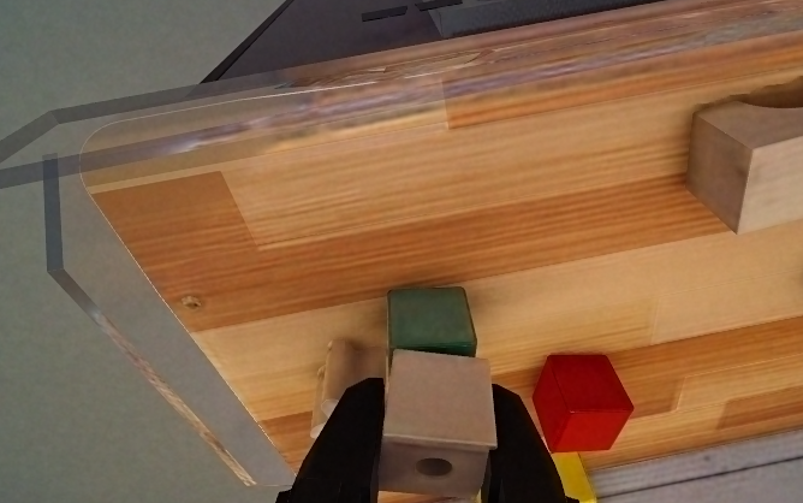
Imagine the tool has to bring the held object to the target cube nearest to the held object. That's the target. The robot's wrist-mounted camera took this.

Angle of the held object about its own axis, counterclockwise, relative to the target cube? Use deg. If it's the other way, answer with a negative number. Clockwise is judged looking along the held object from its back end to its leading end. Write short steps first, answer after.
Across its leading end, its midline runs from (389, 376) to (481, 386)
Matched to the target cube, that would run from (389, 379) to (481, 383)
So it's rolled about 6° clockwise
Final answer: -6
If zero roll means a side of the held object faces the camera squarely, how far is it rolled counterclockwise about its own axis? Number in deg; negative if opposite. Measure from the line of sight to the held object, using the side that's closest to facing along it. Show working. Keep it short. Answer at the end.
Across its leading end, its midline runs from (389, 376) to (481, 386)
Square to the camera, that would run from (389, 380) to (481, 383)
So it's rolled about 7° clockwise
Final answer: -7
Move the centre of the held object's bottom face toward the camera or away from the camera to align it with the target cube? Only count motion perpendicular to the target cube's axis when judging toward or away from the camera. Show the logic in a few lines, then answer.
Leading end at (435, 381), target cube at (432, 375)
Gap along the axis ≈ 5.1 mm
Pushed straight on, it lands at (434, 369)
Its miss has a component of 6.2 px toward the camera
Scale that way ≈ 1.89 px/mm
Offset = 6.2 / 1.89 = 3.3 mm
Final answer: Away
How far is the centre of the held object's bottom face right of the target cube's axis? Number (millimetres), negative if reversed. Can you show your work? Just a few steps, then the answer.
Leading end at (435, 381), target cube at (432, 375)
Gap along the axis ≈ 5.1 mm
Pushed straight on, it lands at (434, 369)
Its miss has a component of 2.4 px right
Scale that way ≈ 2.95 px/mm
Offset = 2.4 / 2.95 = 0.8 mm
Final answer: 0.8
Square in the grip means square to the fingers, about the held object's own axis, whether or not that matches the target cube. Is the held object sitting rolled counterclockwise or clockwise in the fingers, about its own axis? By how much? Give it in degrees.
Clockwise, 6 degrees
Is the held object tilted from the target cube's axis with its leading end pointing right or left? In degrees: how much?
Right, 8 degrees
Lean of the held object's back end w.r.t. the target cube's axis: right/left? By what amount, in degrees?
Left, 8 degrees
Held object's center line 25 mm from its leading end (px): (433, 456)
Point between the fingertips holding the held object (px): (433, 405)
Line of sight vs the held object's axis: 53 degrees
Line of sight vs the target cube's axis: 53 degrees
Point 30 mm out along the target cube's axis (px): (443, 462)
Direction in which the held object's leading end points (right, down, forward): [0.01, -0.57, 0.82]
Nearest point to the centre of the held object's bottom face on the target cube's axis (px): (434, 388)
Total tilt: 8 degrees
